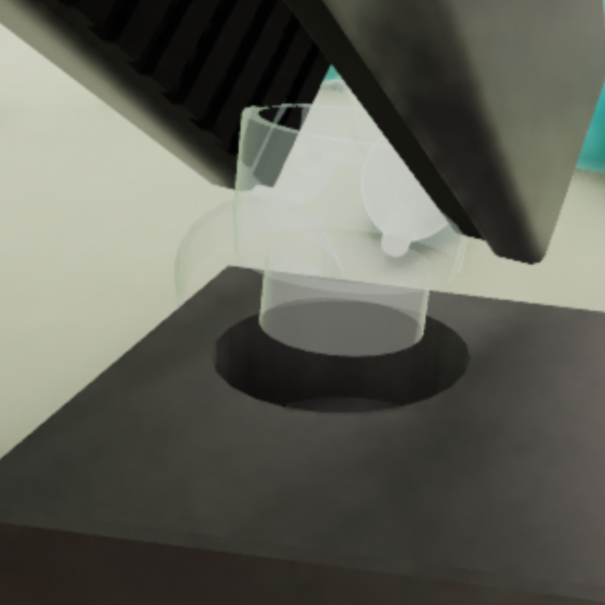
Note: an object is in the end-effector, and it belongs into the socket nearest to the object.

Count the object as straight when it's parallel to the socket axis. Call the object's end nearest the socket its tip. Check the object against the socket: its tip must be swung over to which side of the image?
Right
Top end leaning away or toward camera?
away
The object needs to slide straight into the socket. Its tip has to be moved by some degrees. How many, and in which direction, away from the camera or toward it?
4 degrees, away from the camera.
